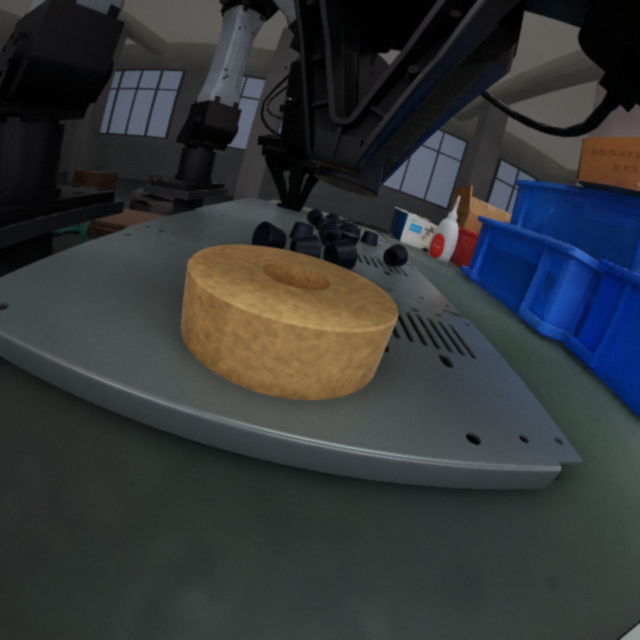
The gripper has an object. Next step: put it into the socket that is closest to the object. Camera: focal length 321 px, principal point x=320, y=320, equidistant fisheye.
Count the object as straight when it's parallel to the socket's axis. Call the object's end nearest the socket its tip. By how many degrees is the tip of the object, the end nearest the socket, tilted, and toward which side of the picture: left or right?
3° to the left
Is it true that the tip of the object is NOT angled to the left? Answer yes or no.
no
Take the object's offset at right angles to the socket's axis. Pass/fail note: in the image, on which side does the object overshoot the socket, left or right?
Right
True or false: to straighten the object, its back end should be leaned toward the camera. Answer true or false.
true
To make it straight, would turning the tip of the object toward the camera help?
No
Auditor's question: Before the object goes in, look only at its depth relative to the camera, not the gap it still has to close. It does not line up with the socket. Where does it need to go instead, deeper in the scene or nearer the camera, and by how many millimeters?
Nearer the camera, 2.9 mm
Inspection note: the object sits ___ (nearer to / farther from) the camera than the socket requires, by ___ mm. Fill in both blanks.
Farther from, 2.9 mm
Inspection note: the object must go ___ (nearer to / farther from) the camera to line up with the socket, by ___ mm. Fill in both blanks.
Nearer to, 2.9 mm
